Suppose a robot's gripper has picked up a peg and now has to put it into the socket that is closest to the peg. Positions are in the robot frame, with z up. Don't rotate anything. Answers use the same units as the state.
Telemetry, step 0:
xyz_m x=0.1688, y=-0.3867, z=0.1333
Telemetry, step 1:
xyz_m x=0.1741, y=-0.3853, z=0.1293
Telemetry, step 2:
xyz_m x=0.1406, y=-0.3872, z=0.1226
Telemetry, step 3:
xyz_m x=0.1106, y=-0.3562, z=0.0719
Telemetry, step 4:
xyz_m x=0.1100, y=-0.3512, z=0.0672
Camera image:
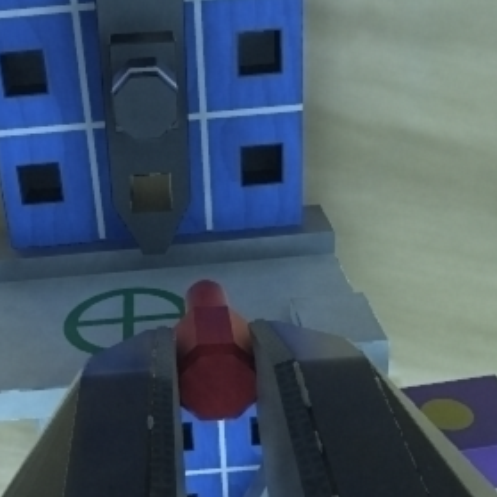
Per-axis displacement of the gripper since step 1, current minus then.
x=-0.0641, y=0.0341, z=-0.0621
